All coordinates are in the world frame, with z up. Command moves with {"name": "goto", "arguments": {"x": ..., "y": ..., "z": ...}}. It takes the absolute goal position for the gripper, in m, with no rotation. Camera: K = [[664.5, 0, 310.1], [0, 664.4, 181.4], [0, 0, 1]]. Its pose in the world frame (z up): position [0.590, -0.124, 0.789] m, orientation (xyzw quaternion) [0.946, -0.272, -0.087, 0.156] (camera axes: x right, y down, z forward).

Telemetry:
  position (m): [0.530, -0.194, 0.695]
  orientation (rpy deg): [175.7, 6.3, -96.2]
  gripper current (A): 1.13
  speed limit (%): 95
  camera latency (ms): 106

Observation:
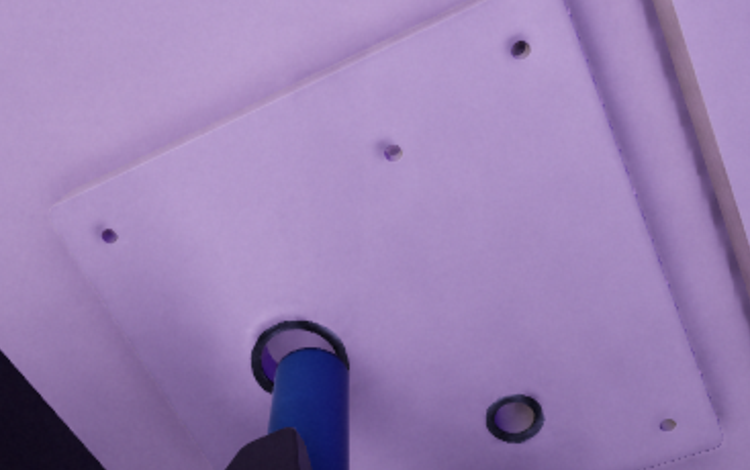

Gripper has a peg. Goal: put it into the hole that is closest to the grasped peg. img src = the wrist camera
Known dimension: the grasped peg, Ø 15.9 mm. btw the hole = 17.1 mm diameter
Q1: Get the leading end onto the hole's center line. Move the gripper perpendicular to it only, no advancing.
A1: {"name": "goto", "arguments": {"x": 0.527, "y": -0.192, "z": 0.695}}
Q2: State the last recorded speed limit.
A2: 95%
